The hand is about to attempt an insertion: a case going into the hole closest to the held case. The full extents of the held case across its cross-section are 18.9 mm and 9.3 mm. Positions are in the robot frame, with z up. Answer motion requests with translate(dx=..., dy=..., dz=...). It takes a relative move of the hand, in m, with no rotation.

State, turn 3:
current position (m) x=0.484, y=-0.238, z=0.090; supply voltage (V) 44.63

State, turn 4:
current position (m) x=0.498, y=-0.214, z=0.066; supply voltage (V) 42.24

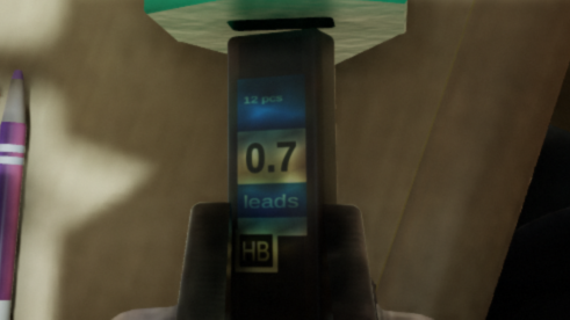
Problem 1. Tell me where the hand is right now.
x=0.498, y=-0.214, z=0.066

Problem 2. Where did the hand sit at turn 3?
x=0.484, y=-0.238, z=0.090
